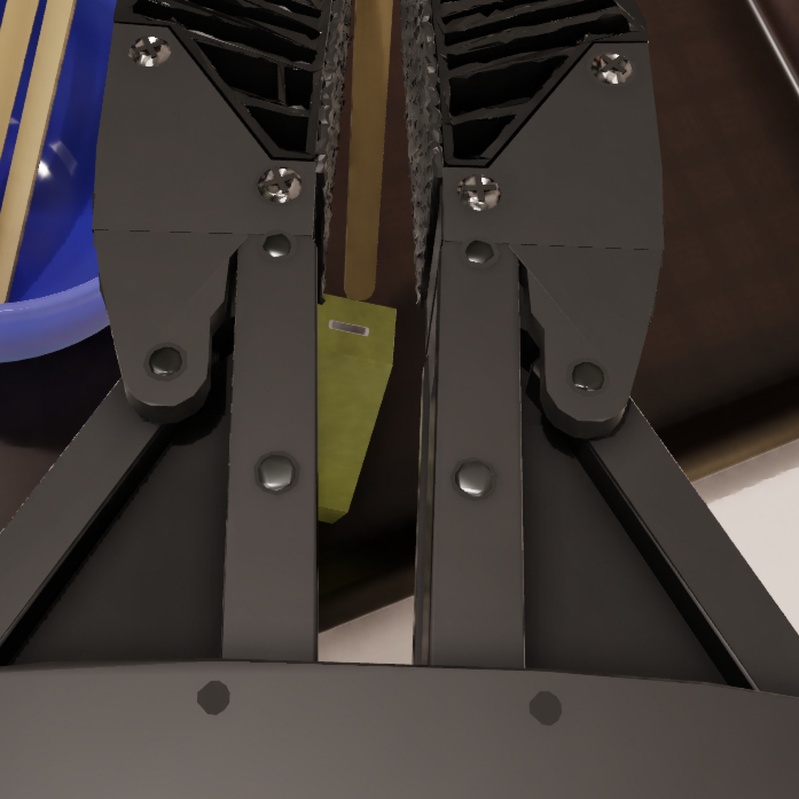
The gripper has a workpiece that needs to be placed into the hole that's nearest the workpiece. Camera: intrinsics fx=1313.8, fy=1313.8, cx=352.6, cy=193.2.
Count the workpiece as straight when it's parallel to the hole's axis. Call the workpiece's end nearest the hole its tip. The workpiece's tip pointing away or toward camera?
away
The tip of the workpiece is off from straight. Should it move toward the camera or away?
toward
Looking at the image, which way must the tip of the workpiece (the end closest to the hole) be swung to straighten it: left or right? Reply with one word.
left
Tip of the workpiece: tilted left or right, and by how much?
Right by 8°
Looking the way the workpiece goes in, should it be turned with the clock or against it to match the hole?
With it
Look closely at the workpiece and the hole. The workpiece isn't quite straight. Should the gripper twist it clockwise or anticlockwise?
clockwise
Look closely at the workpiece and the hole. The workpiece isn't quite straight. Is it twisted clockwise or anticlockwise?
anticlockwise
